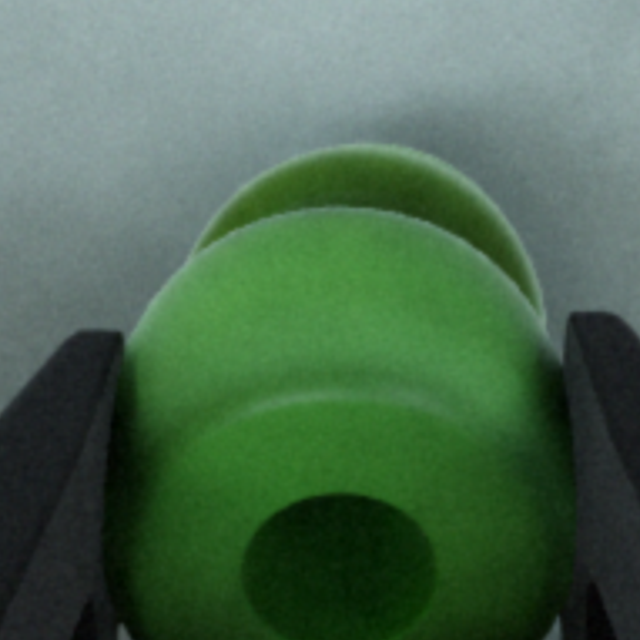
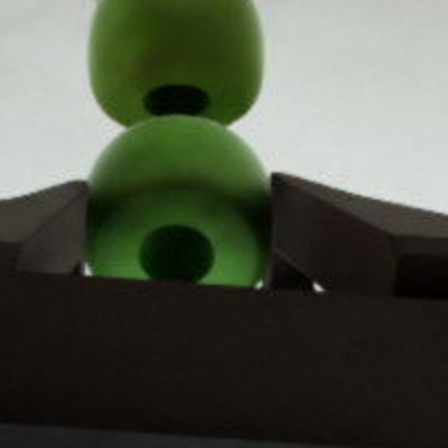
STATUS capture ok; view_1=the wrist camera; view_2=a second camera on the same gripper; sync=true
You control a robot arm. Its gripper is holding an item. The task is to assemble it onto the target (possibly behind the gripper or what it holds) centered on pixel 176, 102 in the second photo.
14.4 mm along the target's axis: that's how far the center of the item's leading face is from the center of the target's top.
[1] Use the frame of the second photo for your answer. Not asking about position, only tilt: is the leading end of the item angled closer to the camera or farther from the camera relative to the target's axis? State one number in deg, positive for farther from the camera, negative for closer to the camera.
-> +29.5
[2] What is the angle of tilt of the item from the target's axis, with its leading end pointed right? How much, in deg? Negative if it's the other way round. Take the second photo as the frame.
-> +1.5
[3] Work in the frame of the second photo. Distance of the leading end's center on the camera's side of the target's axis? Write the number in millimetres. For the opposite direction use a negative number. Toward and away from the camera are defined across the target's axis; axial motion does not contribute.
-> +0.2
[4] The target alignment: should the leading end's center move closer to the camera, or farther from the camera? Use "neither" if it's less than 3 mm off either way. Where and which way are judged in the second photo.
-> neither
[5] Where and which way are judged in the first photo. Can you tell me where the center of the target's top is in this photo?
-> [353, 346]
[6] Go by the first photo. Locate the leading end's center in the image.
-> [339, 371]
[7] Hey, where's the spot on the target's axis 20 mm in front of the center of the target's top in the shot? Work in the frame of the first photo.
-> [338, 378]
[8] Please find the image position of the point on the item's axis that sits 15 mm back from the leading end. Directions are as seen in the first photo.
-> [339, 532]
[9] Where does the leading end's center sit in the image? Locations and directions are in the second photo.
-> [178, 183]
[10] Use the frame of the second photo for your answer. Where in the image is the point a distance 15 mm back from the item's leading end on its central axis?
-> [176, 241]
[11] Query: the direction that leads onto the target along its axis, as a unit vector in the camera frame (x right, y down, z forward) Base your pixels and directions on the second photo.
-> [0.02, -0.87, 0.49]
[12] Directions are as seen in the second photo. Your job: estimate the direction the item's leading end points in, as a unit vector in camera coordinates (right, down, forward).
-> [0.07, -0.52, 0.85]
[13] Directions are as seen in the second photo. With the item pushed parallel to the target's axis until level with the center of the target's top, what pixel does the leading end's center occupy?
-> [177, 102]
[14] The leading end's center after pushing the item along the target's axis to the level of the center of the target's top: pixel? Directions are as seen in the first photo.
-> [351, 349]
